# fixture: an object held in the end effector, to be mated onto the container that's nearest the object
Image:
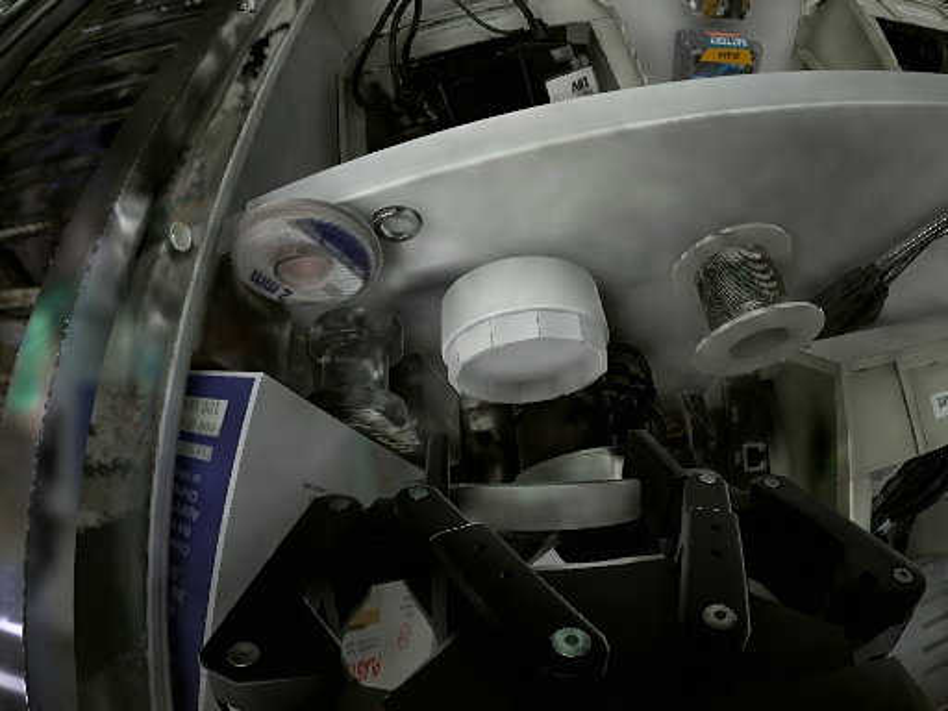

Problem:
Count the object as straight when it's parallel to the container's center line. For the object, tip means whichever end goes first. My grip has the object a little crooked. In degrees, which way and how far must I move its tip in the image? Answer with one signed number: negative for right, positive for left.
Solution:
5.4°
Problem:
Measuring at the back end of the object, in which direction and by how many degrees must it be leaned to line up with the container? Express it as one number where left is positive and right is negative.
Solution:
-5.4°
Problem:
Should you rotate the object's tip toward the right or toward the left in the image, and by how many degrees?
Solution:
Toward the left, 5.4°
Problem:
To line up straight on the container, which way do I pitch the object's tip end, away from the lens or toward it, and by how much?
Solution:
Away from the lens, 11.7°
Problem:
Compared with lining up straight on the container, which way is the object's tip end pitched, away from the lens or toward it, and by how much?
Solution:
Toward the lens, 11.7°
